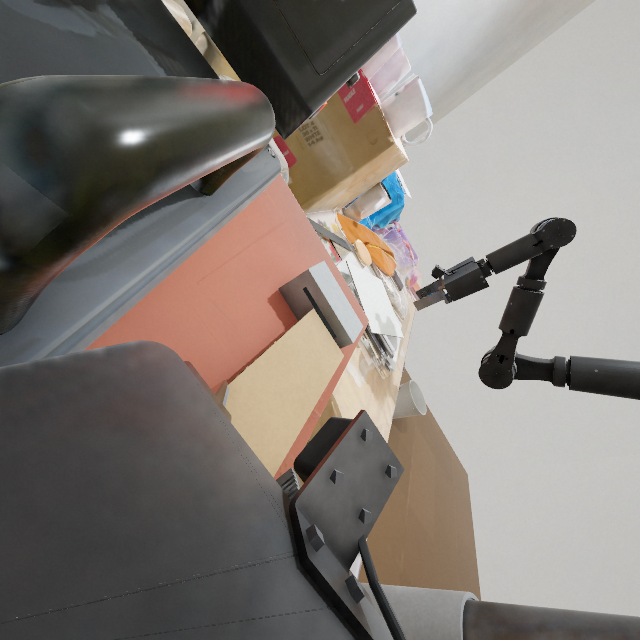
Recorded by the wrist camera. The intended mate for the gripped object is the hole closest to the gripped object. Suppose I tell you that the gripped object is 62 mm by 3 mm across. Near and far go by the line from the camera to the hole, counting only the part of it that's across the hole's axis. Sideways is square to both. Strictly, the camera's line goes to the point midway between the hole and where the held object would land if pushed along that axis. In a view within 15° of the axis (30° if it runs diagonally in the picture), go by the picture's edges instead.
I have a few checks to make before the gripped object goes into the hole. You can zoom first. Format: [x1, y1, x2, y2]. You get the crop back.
[190, 240, 460, 510]
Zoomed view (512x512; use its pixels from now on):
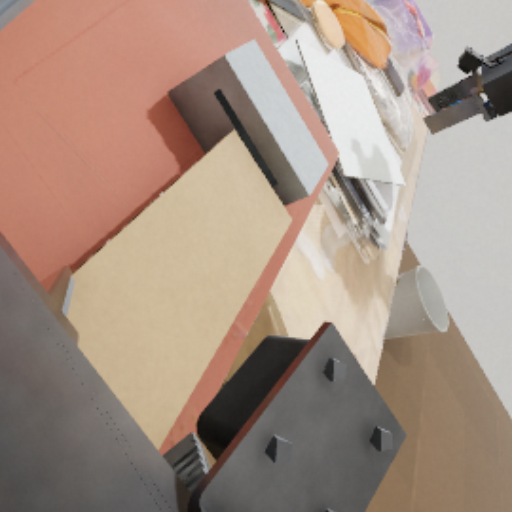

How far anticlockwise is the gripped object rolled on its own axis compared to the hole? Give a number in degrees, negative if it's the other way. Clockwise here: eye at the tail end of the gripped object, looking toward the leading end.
+1

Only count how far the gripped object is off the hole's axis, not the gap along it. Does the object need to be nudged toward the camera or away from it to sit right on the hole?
Toward it

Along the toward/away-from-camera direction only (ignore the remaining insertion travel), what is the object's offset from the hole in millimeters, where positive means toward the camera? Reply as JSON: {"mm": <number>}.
{"mm": -6.6}

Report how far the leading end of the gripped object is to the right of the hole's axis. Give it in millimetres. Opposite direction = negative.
+21.2

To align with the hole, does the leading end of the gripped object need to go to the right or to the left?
left

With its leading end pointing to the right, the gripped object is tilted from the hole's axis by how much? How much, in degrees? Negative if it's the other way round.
-1

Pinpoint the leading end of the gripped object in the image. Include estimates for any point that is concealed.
[262, 176]

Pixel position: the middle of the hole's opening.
[246, 138]

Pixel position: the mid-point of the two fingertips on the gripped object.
[104, 384]

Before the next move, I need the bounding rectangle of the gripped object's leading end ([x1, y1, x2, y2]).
[230, 129, 292, 221]

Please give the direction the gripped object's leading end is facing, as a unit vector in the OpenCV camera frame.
[0.36, -0.37, 0.86]

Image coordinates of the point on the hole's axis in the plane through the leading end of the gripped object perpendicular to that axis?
[241, 143]
